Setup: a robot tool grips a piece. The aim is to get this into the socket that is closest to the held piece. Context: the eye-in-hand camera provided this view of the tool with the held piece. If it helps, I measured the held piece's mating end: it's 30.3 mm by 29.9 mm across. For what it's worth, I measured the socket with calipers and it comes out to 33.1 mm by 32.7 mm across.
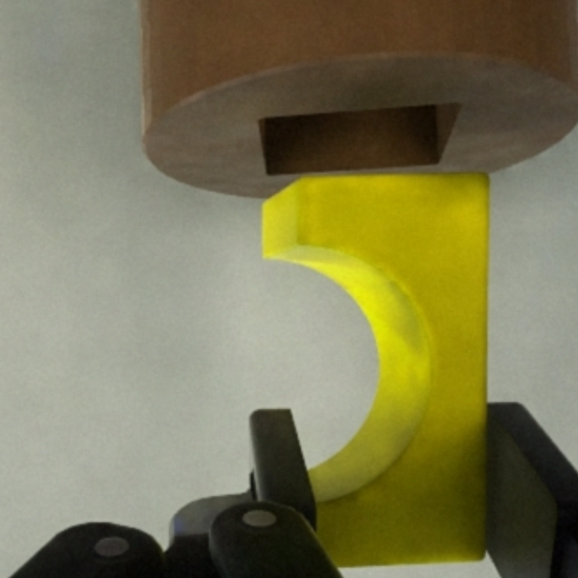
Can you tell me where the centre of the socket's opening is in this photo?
[355, 143]

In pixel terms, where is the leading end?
[367, 186]

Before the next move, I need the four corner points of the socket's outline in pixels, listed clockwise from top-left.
[257, 118], [464, 102], [438, 164], [266, 176]

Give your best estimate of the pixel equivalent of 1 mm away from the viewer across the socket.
1.8

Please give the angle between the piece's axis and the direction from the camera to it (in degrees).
83

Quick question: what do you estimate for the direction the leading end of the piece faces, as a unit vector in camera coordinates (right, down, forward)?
[-0.03, -1.00, -0.08]

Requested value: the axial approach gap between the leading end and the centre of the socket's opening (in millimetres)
11.4

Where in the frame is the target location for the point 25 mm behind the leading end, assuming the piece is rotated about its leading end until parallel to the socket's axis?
[373, 337]

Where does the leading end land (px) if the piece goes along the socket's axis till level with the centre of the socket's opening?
[364, 117]

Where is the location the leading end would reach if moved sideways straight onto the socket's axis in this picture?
[357, 206]

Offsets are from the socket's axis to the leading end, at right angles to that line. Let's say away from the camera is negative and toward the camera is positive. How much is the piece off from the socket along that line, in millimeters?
+12.7 mm

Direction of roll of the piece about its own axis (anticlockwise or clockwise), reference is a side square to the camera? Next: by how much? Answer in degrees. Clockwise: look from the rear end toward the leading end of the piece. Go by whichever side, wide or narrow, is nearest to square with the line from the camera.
17° clockwise

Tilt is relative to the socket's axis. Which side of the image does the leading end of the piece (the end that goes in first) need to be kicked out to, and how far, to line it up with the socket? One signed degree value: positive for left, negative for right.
2°

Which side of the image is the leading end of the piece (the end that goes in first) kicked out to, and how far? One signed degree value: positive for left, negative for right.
-2°

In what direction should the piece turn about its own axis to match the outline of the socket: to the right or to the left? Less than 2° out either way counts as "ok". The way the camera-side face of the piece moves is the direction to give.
left

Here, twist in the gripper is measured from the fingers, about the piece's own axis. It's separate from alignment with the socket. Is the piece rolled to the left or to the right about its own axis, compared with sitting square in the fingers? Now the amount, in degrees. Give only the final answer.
7° right

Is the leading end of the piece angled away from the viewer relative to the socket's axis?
no

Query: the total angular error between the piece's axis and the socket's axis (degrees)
9
